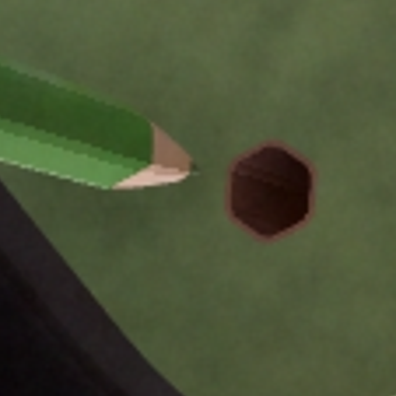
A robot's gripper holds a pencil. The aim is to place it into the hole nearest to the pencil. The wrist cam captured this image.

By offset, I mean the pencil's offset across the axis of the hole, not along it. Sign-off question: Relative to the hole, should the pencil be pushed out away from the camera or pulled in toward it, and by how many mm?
In toward the camera, 5.1 mm
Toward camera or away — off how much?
5.1 mm away from the camera.
